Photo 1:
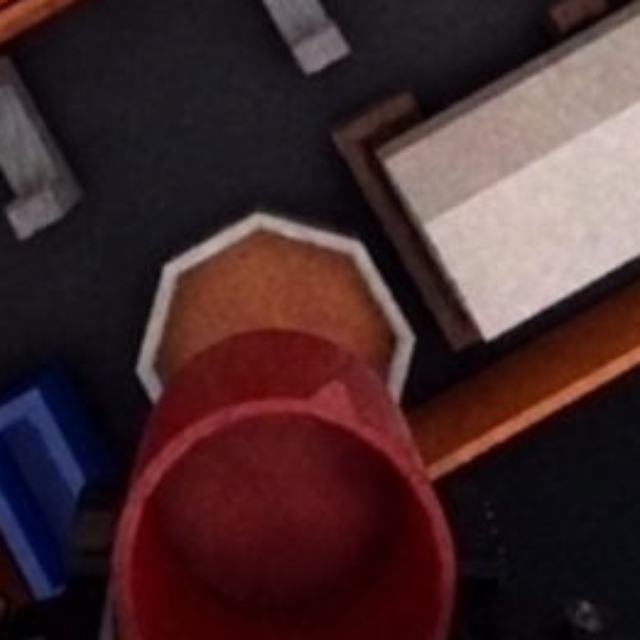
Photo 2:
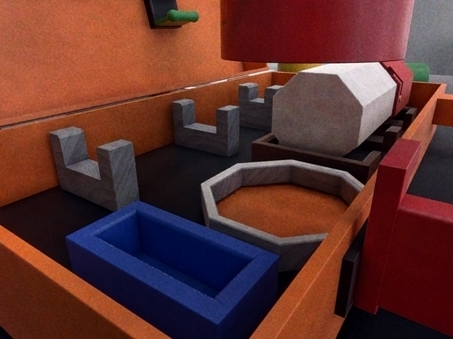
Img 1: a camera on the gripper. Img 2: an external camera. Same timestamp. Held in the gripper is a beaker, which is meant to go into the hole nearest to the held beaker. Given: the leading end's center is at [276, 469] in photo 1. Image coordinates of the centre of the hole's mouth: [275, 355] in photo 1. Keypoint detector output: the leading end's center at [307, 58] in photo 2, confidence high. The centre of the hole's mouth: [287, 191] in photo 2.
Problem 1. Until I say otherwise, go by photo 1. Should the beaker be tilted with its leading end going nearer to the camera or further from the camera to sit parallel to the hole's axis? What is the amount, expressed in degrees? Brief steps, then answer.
Leading end at [276, 469]
30 mm back along its center line: [280, 541]
If it were straight, that would be at [278, 546]
The difference has a component of 5.2 px nearer to the camera
At about 5.98 px/mm, that's 5.2 / 5.98 = 0.9 mm
Its rear end leans asin(0.9 / 30) = 2° that way, so its leading end points further from the camera
So: 2° nearer
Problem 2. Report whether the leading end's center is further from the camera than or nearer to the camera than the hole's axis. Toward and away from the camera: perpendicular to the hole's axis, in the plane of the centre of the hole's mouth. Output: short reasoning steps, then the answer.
Photo 1: leading end at [276, 469], hole at [275, 355]
Photo 2: leading end at [307, 58], hole at [287, 191]
Let g be the gap along the axis, d the offset away from photo 1's camera, and s the offset to the right in photo 1
s ≈ -0.5 mm
In photo 1 it looks 21.6 mm out along the axis: 0.31 g + 0.95 d = 21.6
In photo 2 it looks 43.3 mm out along the axis: 0.9 g - 0.35 d + 0.27 s = 43.3
Solving: g = 50.7 mm, d = 6.2 mm
So: further
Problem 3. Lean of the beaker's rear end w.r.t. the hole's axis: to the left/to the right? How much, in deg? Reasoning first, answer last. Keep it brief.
Leading end at [276, 469]
30 mm back along its center line: [280, 541]
If it were straight, that would be at [278, 546]
The difference has a component of 2.0 px to the right
At about 5.75 px/mm, that's 2.0 / 5.75 = 0.3 mm
Its rear end leans asin(0.3 / 30) = 1° that way, so its leading end points to the left
So: 1° right
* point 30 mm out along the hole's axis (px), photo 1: [276, 399]
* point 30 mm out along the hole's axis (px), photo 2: [292, 117]
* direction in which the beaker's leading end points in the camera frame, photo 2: [0.01, 0.93, 0.36]
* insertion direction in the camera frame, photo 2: [0.01, 0.92, 0.39]
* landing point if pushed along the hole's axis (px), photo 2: [296, 198]
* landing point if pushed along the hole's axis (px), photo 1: [273, 380]
